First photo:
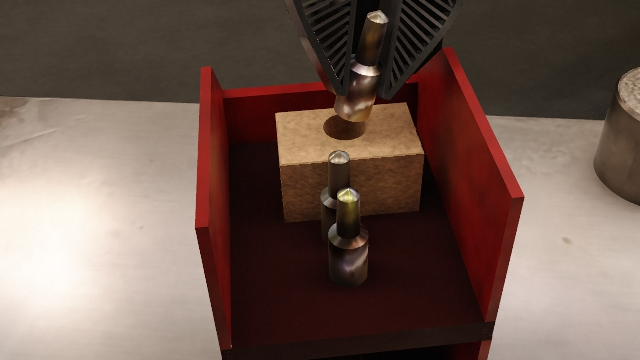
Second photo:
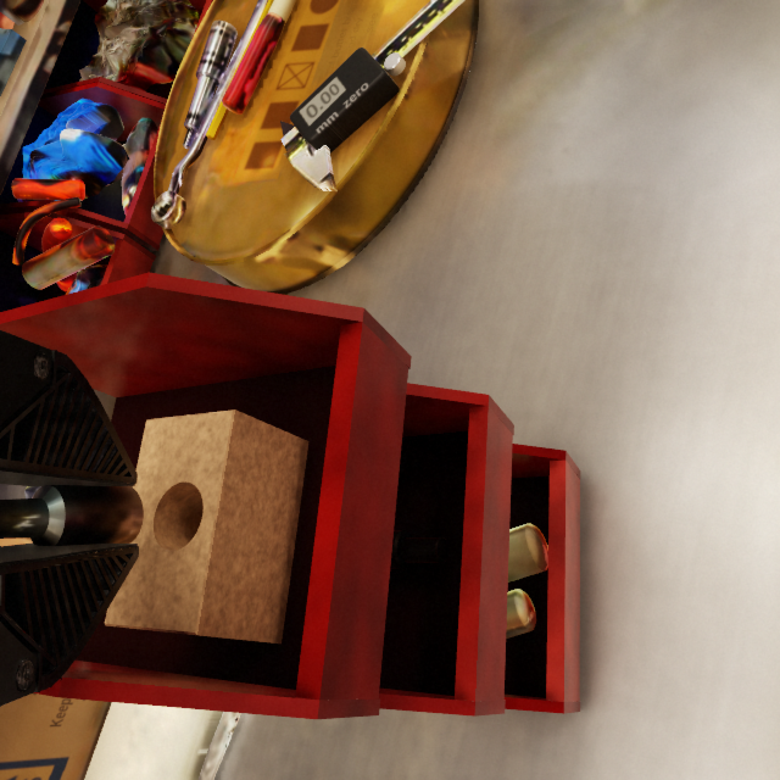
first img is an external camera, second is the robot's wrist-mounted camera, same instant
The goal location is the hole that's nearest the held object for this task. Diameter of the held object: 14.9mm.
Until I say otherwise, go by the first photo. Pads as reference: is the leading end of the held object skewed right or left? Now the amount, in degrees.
Left, 1°
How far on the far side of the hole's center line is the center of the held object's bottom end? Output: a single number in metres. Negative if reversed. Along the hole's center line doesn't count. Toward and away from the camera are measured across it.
-0.0055
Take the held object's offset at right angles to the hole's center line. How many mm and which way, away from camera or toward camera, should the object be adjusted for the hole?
5.5 mm away from the camera.
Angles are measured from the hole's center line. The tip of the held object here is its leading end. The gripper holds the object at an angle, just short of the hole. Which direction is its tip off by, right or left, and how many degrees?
Left, 13 degrees
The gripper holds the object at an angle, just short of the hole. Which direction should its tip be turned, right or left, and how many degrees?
Right, 13 degrees
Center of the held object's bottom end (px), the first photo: (352, 110)
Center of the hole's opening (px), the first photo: (345, 126)
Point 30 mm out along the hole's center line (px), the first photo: (345, 65)
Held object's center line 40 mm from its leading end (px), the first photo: (376, 21)
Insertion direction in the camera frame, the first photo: [0.03, 0.75, 0.66]
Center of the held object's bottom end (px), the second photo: (124, 515)
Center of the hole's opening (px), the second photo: (177, 516)
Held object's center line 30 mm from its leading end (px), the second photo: (11, 518)
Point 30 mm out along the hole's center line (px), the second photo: (81, 491)
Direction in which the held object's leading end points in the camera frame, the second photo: [0.56, 0.10, 0.82]
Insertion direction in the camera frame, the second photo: [0.54, 0.32, 0.78]
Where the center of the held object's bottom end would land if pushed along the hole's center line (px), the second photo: (161, 524)
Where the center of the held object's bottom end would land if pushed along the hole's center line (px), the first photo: (351, 134)
